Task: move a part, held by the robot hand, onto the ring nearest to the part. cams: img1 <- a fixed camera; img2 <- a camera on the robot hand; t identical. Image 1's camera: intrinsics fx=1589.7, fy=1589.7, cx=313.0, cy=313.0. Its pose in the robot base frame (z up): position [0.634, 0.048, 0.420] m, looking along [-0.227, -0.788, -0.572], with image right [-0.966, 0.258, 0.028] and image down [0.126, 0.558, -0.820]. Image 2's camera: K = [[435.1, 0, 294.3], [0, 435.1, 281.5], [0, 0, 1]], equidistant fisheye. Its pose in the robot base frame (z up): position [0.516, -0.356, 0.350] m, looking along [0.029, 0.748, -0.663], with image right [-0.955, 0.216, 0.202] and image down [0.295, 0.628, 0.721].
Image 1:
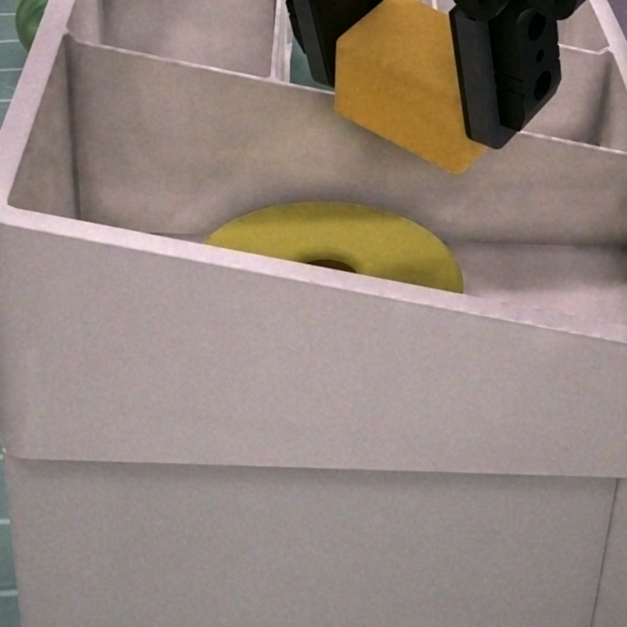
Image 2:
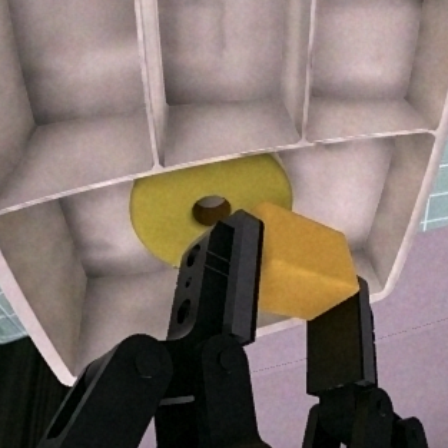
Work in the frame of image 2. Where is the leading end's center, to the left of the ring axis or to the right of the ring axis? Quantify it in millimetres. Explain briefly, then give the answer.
Leading end at [282, 235], ring at [212, 214]
Gap along the axis ≈ 32.9 mm
Pushed straight on, it lands at [266, 179]
Its miss has a component of 59.9 px to the right
Scale that way ≈ 2.61 px/mm
Offset = 59.9 / 2.61 = 23.0 mm
Answer: right, 23.0 mm
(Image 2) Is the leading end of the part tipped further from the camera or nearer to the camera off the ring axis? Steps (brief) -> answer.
Leading end at [282, 235]
20 mm back along its center line: [293, 290]
If it were straight, that would be at [295, 280]
The difference has a component of 10.9 px further from the camera
At about 2.28 px/mm, that's 10.9 / 2.28 = 4.8 mm
Its rear end leans asin(4.8 / 20) = 14° that way, so its leading end points nearer to the camera
Answer: nearer
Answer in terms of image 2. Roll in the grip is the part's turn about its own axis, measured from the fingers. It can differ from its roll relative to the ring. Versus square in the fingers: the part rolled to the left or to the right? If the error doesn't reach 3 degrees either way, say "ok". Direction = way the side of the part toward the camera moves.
ok
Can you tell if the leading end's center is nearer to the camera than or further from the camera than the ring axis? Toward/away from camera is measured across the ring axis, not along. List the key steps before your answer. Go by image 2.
Image 2: leading end at [282, 235], ring at [212, 214]
Image 1: leading end at [423, 119], ring at [326, 268]
Let g be the gap along the axis, d the offset away from image 2's camera, and s the offset to the right in image 2
s ≈ 22.9 mm
In image 2 it looks 8.8 mm out along the axis: 0.61 g + 0.79 d - 0.09 s = 8.8
In image 1 it looks 35.6 mm out along the axis: 0.84 g - 0.54 d + 0.07 s = 35.6
Solving: g = 33.0 mm, d = -11.7 mm
Answer: nearer
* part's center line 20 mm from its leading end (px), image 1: [429, 51]
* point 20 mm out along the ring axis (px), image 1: [329, 195]
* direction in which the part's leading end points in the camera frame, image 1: [-0.01, 0.66, 0.75]
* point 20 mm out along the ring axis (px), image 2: [215, 248]
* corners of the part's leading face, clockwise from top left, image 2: [214, 240], [261, 196], [346, 231], [298, 266]
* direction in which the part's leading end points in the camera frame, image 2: [-0.17, -0.87, 0.47]
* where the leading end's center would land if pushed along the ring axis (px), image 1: [414, 238]
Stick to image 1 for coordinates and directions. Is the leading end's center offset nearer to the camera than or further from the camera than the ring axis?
further
